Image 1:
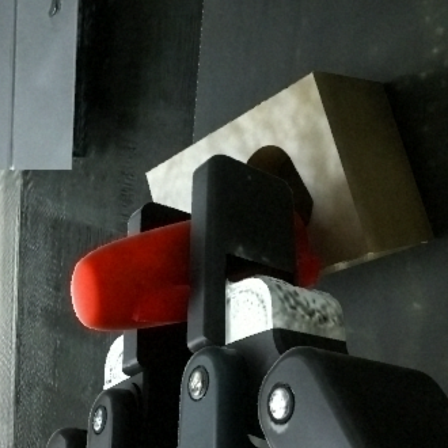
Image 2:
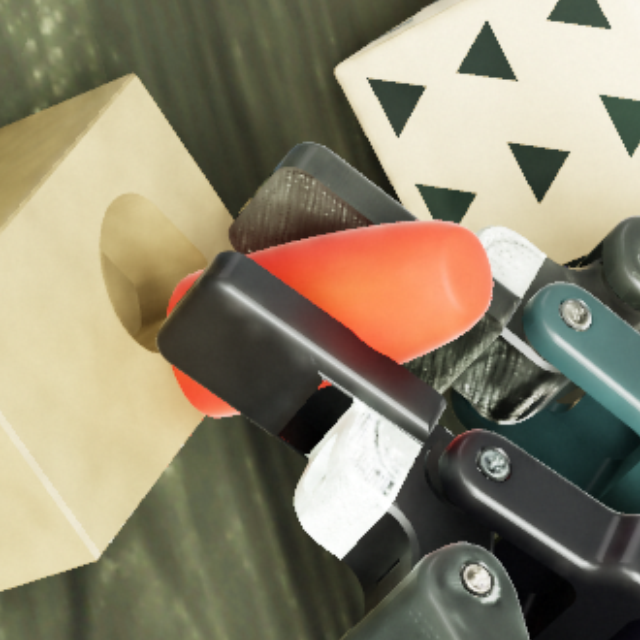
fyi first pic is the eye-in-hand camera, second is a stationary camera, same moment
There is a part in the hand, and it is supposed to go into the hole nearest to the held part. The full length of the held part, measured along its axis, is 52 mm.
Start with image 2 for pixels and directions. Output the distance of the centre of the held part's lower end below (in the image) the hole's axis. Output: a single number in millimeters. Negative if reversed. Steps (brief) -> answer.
Leading end at (215, 345), hole at (154, 273)
Gap along the axis ≈ 1.1 mm
Pushed straight in, it lands at (209, 347)
Its miss has a component of 88.8 px down in the image
Scale that way ≈ 7.04 px/mm
Offset = 88.8 / 7.04 = 12.6 mm
Answer: 12.6

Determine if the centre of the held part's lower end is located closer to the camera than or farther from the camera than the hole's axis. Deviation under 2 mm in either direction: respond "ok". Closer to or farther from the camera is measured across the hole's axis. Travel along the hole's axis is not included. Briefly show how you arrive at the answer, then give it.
Image 2: leading end at (215, 345), hole at (154, 273)
Image 1: leading end at (288, 253), hole at (271, 196)
Let g be the gap along the axis, d the offset away from image 2's camera, and s the offset downward in image 2
s ≈ 12.6 mm
In image 2 it looks 4.5 mm out along the axis: 0.77 g + 0.64 d - 0.01 s = 4.5
In image 1 it looks -2.8 mm out along the axis: 0.64 g - 0.76 d + 0.08 s = -2.8
Solving: g = 1.1 mm, d = 5.9 mm
Answer: Farther

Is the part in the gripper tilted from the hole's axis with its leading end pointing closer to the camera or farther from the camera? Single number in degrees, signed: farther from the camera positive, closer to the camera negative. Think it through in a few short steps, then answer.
If it were straight, the part would be seen about 51° from end-on
It's seen about 46° from end-on
Its rear end leans 51 - 46 = 5° closer to the camera, so its leading end points farther from the camera
Answer: 5

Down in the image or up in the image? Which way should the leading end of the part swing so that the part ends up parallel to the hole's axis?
Down
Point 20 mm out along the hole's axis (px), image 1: (210, 201)
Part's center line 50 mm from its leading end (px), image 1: (91, 295)
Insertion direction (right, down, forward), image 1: [0.66, -0.07, 0.75]
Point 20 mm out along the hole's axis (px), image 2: (258, 234)
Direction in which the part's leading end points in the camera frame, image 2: [-0.68, 0.20, 0.71]
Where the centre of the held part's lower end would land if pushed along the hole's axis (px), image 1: (291, 252)
